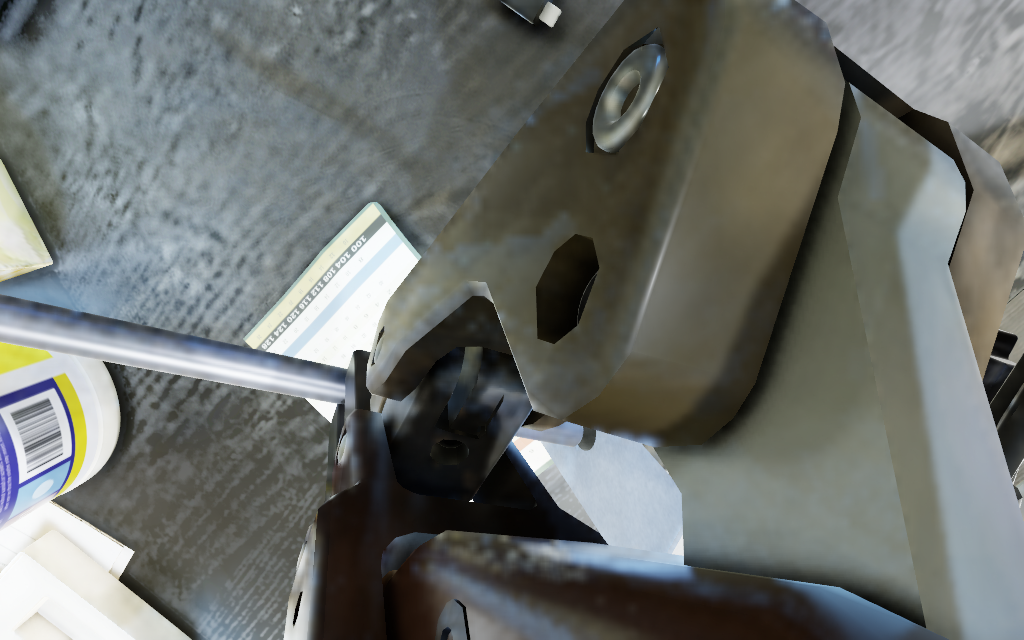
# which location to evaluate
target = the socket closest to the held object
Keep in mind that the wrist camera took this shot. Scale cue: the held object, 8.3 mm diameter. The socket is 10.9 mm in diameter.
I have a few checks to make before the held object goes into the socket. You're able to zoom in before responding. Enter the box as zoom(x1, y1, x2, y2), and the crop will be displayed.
zoom(530, 390, 630, 490)
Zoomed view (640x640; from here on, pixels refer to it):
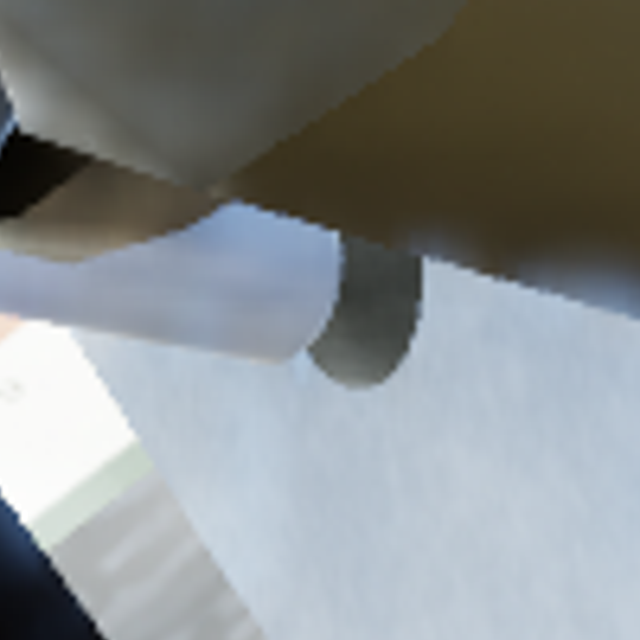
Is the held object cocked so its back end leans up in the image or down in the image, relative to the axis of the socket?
Up
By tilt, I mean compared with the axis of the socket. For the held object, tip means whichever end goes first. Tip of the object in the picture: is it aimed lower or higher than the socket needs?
lower
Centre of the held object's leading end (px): [293, 274]
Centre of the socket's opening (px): [348, 266]
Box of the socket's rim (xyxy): [279, 144, 422, 388]
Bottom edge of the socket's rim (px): [360, 389]
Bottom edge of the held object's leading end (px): [286, 368]
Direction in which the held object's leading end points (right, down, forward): [0.87, 0.26, 0.42]
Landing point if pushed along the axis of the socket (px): [350, 270]
